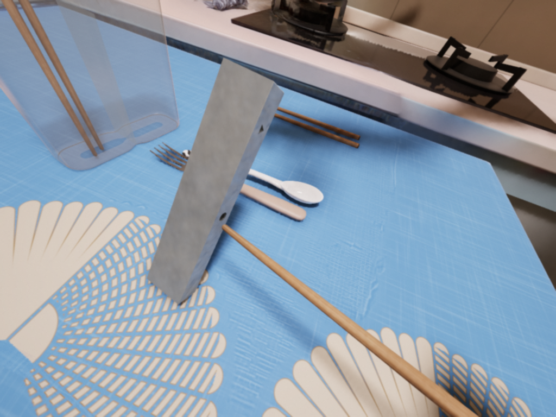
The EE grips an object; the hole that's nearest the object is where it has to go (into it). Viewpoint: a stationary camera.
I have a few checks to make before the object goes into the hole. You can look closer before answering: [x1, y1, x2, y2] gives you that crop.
[180, 160, 280, 260]
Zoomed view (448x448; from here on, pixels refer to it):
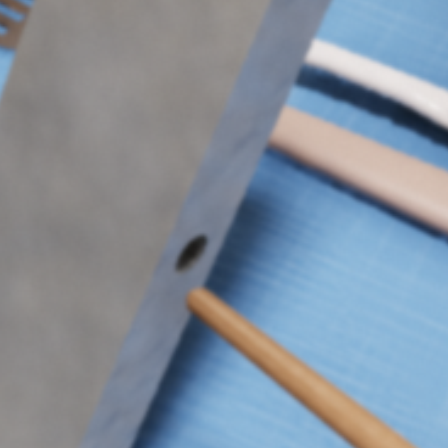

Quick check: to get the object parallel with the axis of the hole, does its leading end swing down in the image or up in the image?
down

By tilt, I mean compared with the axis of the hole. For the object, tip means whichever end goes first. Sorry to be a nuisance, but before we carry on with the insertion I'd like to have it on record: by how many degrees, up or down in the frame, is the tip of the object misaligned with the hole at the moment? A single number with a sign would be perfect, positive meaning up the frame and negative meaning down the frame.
+3°

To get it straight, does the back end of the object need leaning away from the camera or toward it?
Away from the camera

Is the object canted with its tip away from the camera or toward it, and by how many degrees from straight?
Tip away from the camera, 8°

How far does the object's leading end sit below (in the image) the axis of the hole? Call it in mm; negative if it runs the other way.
4.7

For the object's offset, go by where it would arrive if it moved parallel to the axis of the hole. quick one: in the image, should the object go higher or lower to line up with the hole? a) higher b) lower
a

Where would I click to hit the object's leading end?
[192, 295]

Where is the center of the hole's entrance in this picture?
[191, 254]

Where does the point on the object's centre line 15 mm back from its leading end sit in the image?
[268, 355]

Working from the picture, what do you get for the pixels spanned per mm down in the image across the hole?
7.0

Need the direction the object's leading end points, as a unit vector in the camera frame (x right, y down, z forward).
[-0.78, -0.51, 0.36]

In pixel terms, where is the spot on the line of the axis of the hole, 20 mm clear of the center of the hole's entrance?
[301, 329]

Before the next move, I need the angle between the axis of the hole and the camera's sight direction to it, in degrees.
67°

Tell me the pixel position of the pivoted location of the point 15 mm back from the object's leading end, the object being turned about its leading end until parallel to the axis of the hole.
[276, 353]

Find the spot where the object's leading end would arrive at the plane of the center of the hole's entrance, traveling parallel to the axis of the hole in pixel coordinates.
[166, 277]
